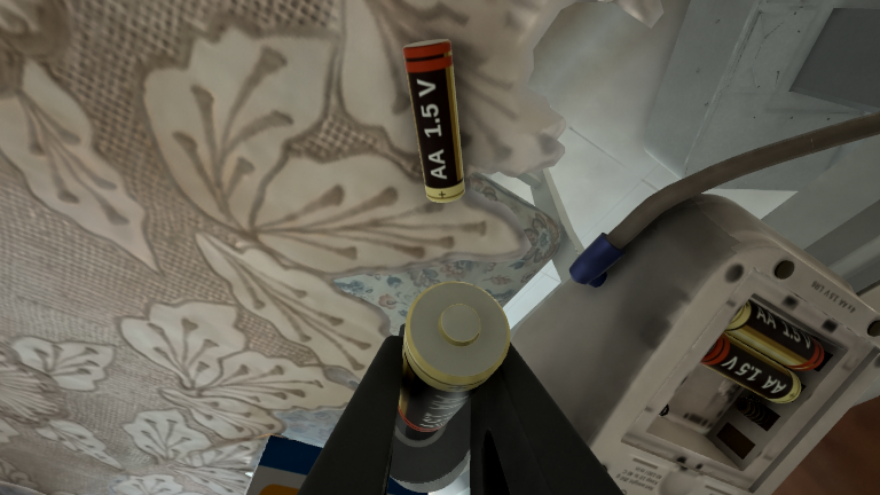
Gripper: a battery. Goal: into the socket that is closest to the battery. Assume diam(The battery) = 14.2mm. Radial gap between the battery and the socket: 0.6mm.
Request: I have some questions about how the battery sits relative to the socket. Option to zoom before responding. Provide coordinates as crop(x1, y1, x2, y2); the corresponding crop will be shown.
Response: crop(290, 265, 520, 495)
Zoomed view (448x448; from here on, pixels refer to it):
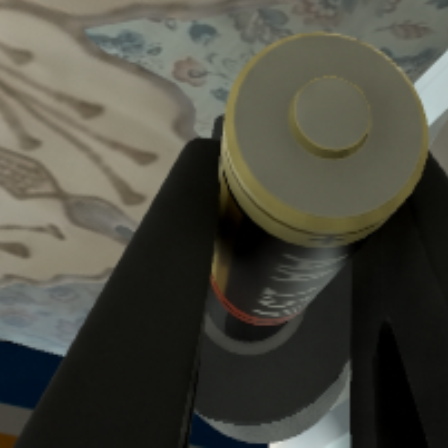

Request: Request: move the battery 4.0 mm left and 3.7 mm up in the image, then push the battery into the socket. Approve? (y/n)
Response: No. Swing the battery's rear end 9 degrees left and 4 degrees up in the image, pivoting on its leading end. Then make that move, and push it straight in.

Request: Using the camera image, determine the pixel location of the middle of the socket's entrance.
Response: [251, 289]

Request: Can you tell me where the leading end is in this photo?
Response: [265, 263]

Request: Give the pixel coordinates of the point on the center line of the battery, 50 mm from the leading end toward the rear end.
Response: [333, 112]

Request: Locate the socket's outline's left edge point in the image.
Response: [204, 290]

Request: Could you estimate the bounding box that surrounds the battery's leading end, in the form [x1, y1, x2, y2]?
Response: [208, 206, 320, 326]

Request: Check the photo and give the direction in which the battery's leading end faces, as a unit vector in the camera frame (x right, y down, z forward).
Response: [-0.12, 0.56, 0.82]

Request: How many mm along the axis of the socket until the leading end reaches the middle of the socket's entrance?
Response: Can't tell exactly when looking along the axis: about 19 to 33 mm. A side view would help.

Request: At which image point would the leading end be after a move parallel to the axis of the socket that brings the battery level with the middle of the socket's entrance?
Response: [275, 314]

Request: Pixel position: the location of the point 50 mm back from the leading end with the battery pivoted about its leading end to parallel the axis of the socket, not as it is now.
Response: [222, 61]
